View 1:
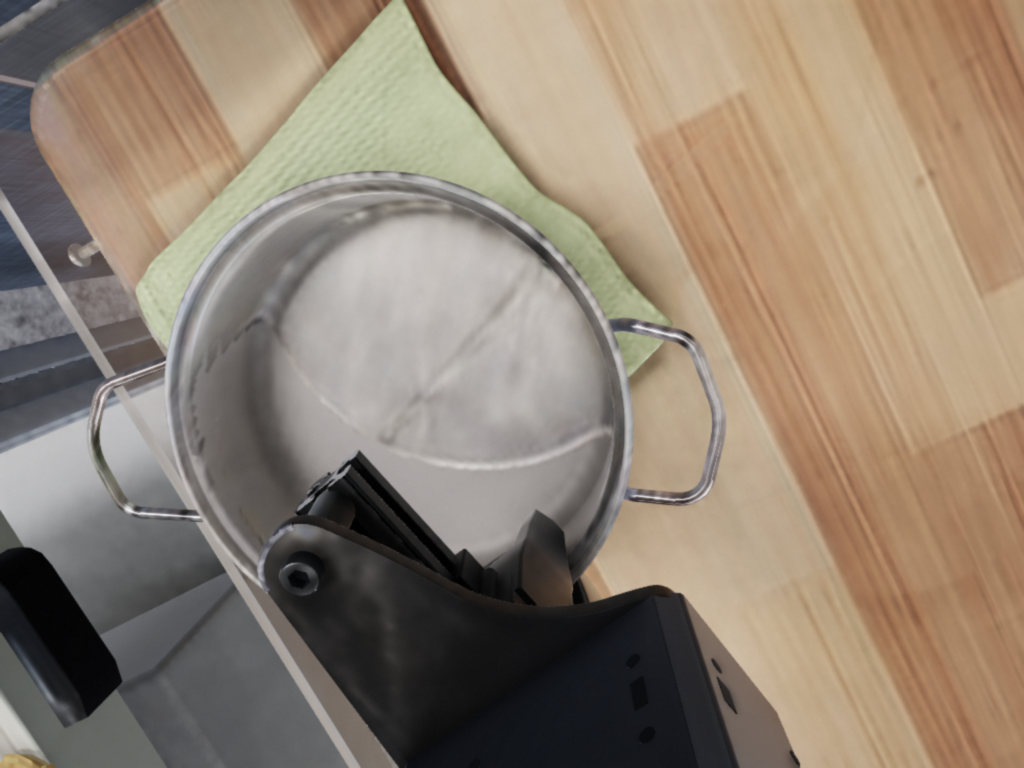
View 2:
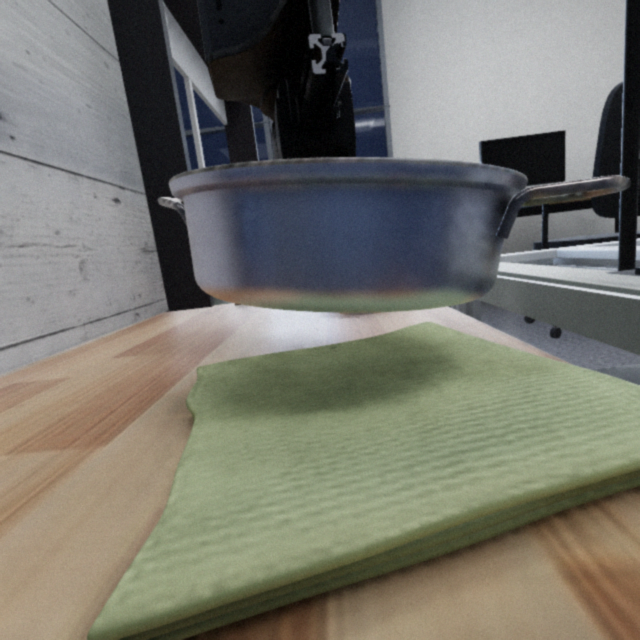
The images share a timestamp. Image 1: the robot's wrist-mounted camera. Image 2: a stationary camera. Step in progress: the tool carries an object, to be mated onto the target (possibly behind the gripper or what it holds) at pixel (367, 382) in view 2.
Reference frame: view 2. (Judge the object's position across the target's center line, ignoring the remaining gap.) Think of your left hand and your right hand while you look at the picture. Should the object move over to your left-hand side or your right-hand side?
It should move over to the right-hand side.

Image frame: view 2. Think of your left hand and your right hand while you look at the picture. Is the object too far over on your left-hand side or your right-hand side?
It's too far over on the left-hand side.

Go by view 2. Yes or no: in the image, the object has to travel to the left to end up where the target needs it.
No

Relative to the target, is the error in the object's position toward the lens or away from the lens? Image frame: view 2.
Away from the lens

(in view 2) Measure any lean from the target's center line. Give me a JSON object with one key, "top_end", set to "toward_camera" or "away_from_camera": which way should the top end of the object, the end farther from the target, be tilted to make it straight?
{"top_end": "away_from_camera"}

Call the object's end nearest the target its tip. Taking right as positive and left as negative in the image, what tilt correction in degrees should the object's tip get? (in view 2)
7°
